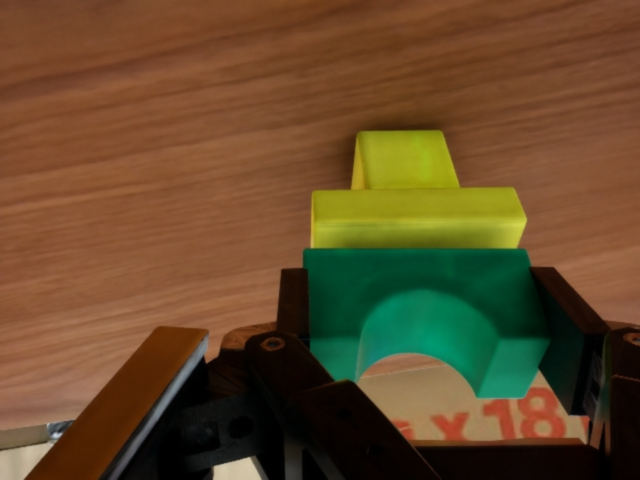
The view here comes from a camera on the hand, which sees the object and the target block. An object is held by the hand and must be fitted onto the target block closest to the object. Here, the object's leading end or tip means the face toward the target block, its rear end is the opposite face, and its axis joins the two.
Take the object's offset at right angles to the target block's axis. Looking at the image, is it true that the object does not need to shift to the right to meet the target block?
No
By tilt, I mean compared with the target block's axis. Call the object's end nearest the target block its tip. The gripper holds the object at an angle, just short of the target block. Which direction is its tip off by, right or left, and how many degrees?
Right, 2 degrees
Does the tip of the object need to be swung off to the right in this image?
No.
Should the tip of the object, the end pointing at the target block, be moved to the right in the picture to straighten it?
No
